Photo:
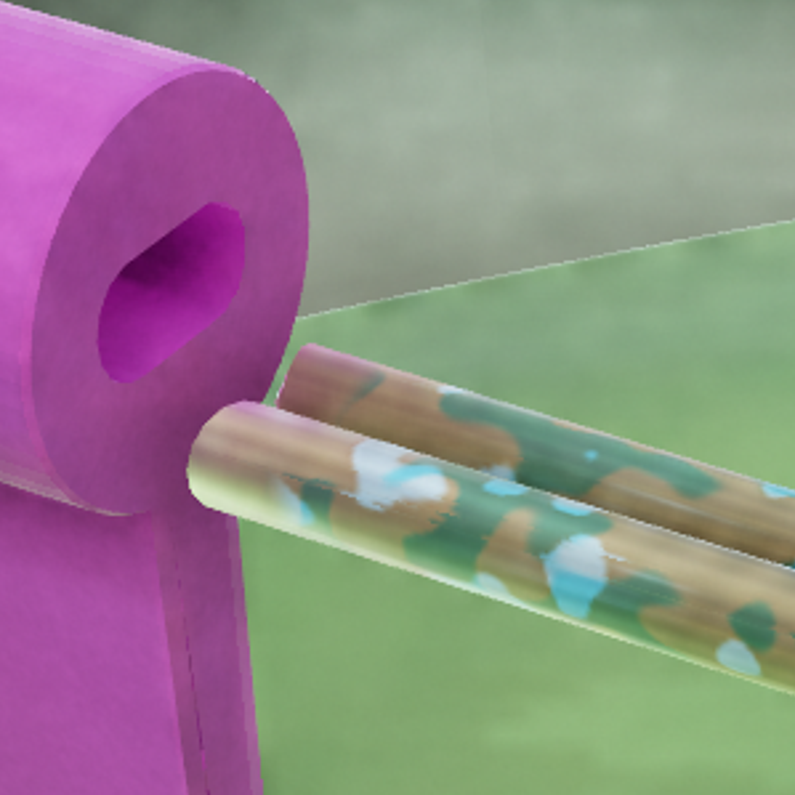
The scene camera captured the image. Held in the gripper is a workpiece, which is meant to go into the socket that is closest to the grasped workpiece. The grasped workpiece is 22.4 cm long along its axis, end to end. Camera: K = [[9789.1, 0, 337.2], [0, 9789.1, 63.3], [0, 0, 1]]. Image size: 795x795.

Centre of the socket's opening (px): (172, 292)
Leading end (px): (248, 420)
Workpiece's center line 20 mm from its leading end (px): (517, 504)
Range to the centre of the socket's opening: 59.4 cm
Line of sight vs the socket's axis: 56°
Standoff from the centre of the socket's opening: 7.6 mm
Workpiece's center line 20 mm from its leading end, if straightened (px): (518, 504)
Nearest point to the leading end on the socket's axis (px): (272, 322)
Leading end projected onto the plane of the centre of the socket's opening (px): (148, 389)
